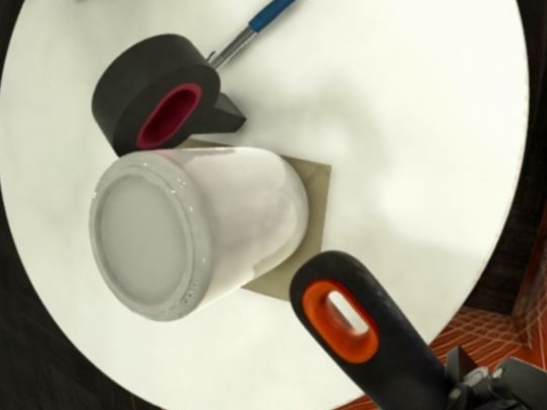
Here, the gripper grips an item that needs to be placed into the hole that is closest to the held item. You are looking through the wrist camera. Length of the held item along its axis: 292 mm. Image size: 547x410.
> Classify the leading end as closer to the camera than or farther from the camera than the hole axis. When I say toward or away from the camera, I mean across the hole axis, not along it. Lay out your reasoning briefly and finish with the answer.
Leading end at (304, 262), hole at (169, 117)
Gap along the axis ≈ 110.6 mm
Pushed straight in, it lands at (162, 90)
Its miss has a component of 25.5 px closer to the camera
Scale that way ≈ 0.99 px/mm
Offset = 25.5 / 0.99 = 25.8 mm
So: Closer
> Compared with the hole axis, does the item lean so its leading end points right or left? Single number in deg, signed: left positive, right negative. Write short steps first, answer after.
Leading end at (304, 262)
50 mm back along its center line: (383, 346)
If it were straight, that would be at (384, 346)
The difference has a component of 1.0 px left
At about 2.27 px/mm, that's 1.0 / 2.27 = 0.4 mm
Its tail end leans asin(0.4 / 50) = 0° that way
So: 0
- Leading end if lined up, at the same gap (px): (297, 272)
